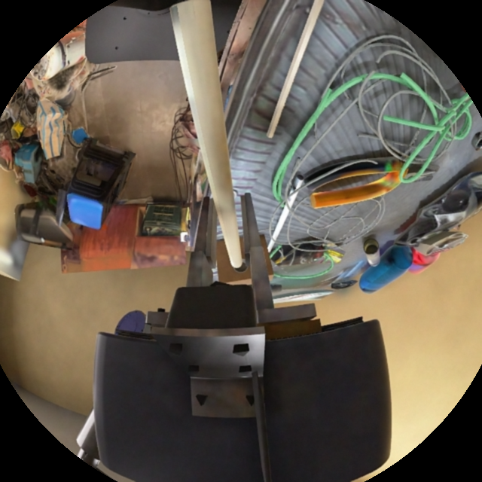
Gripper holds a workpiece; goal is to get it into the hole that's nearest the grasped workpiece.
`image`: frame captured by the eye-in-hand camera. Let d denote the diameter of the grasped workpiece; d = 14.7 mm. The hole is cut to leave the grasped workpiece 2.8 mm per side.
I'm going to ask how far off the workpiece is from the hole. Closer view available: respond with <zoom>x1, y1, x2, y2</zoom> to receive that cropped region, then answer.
<zoom>200, 210, 300, 310</zoom>
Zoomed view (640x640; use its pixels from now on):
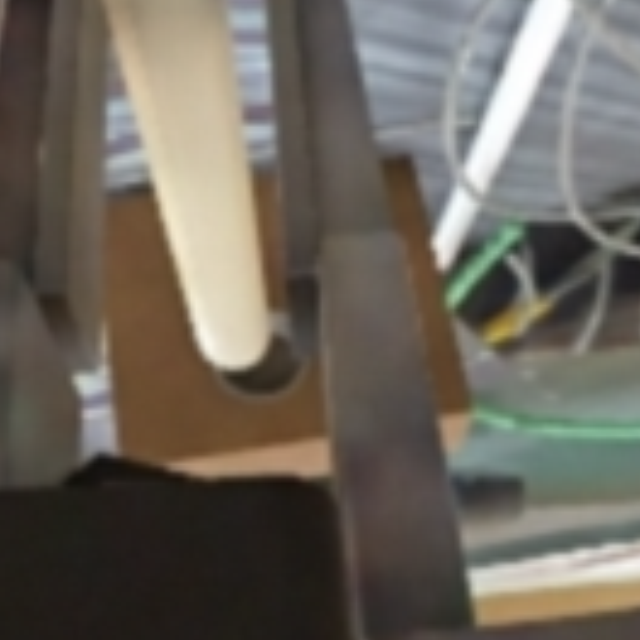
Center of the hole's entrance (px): (260, 353)
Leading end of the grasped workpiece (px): (234, 336)
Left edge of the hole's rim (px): (215, 361)
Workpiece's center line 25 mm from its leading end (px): (225, 292)
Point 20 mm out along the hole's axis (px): (255, 322)
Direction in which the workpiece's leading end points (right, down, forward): [0.05, 0.45, 0.89]
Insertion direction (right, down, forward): [0.05, 0.45, 0.89]
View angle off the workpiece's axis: 21°
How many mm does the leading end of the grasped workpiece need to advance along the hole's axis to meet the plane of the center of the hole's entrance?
Unclear at this size: about 14 to 42 mm. A closer look would settle it.
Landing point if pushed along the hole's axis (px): (241, 374)
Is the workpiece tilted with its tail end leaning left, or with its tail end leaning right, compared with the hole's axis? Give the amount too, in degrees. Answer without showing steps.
0°
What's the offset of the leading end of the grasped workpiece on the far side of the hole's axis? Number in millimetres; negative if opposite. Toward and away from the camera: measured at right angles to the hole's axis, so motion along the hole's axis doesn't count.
-4
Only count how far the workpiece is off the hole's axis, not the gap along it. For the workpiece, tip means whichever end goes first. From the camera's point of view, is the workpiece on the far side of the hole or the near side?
The near side
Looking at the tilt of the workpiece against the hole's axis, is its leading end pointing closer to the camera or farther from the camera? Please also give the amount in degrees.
0°
